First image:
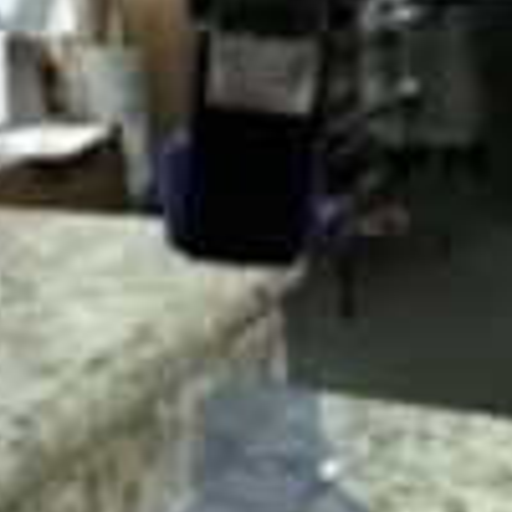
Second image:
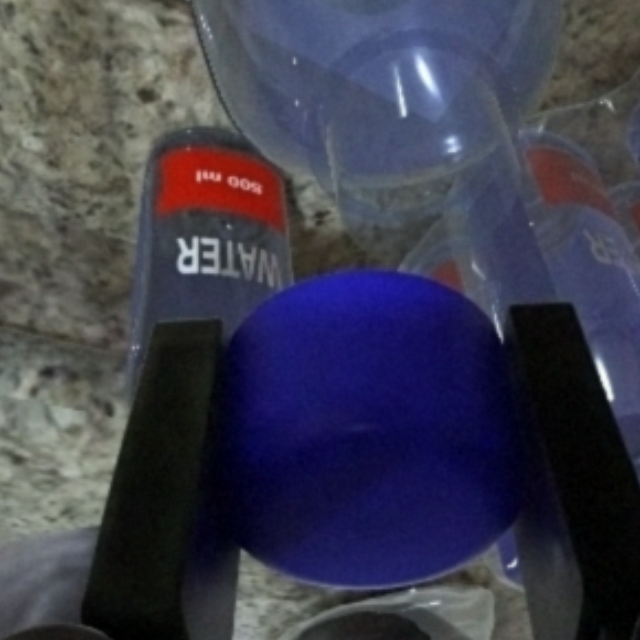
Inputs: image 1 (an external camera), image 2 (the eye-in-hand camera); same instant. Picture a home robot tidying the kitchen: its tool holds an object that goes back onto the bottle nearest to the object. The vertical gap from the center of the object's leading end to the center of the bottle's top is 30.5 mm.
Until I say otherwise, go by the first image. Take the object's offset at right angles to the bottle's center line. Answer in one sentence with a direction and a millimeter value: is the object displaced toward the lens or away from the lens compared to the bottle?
It is displaced 12 mm away from the lens.

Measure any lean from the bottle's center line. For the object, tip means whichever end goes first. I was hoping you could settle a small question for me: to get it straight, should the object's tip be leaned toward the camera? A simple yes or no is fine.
No

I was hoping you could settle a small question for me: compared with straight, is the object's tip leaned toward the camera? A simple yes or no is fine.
Yes
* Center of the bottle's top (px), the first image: (257, 404)
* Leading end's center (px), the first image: (244, 237)
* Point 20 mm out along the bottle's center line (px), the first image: (249, 310)
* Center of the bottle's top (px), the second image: (427, 194)
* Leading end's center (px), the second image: (365, 373)
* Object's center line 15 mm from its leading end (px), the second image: (372, 485)
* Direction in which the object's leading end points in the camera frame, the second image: [-0.07, -0.74, 0.67]
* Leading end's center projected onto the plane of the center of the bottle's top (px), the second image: (338, 201)
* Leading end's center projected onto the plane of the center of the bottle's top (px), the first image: (255, 379)
